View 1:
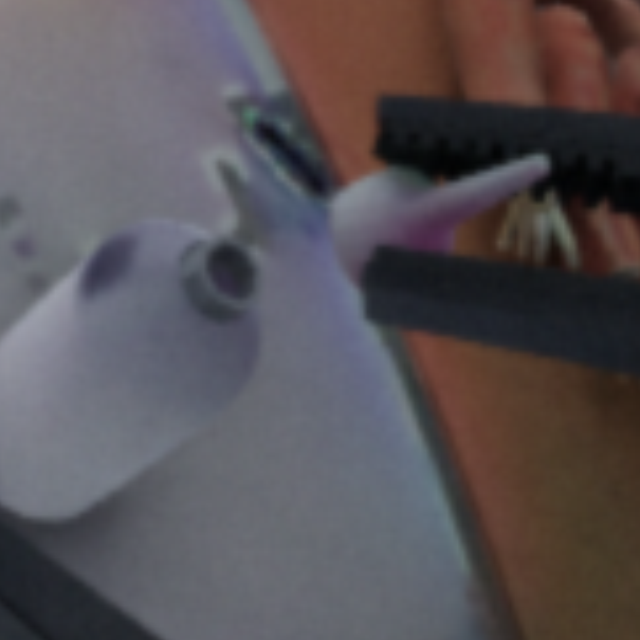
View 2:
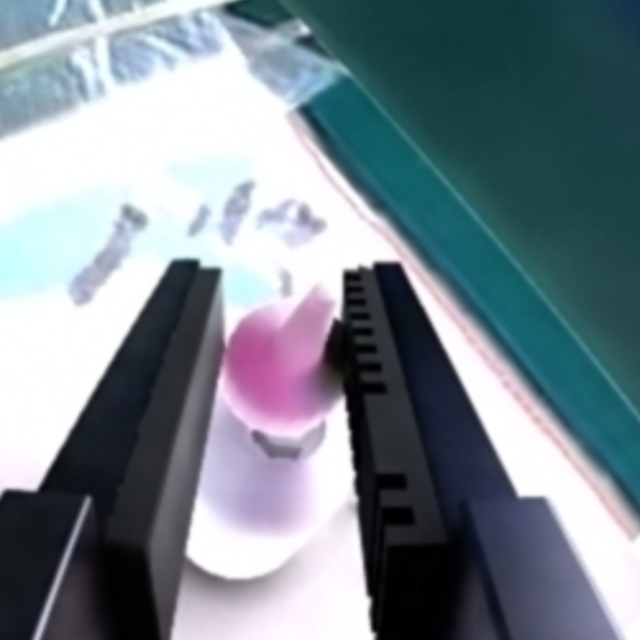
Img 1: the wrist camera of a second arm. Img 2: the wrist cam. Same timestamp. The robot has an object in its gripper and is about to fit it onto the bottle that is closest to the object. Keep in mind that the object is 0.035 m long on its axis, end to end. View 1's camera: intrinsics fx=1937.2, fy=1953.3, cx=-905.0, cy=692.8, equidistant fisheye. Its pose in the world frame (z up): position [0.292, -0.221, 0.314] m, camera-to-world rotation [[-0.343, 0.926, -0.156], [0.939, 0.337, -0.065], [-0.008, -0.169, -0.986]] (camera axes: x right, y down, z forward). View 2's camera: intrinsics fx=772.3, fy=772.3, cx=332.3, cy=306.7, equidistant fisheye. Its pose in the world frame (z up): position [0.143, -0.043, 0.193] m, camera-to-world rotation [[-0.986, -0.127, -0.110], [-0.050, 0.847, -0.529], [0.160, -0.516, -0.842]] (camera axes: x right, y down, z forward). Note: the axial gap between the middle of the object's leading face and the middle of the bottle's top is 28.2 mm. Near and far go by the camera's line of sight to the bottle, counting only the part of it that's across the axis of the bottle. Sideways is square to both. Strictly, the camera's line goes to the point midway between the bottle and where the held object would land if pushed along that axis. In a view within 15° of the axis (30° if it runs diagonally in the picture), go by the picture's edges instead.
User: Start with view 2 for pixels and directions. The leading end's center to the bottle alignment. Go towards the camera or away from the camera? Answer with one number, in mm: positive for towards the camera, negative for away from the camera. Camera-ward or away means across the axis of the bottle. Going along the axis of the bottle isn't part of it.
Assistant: -7.6

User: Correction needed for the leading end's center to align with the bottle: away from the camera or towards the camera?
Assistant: Away

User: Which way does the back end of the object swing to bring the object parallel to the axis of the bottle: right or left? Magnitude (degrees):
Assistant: 4 deg left

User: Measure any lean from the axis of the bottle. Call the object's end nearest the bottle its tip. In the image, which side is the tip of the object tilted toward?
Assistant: Left

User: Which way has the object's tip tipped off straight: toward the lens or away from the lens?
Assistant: Away from the lens, by 12°.
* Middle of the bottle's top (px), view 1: [232, 271]
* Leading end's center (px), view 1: [364, 244]
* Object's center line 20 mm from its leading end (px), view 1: [465, 200]
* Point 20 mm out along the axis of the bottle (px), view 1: [299, 222]
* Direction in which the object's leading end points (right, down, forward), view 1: [-0.20, 0.12, 0.97]
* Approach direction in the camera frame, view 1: [0.01, 0.17, 0.99]
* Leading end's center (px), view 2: [280, 376]
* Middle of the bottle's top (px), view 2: [289, 414]
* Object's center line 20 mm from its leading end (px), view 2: [300, 334]
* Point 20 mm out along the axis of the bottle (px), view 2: [304, 361]
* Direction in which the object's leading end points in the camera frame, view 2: [-0.18, 0.32, 0.93]
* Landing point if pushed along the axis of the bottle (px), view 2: [263, 449]
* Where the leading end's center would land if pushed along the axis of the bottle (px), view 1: [265, 311]
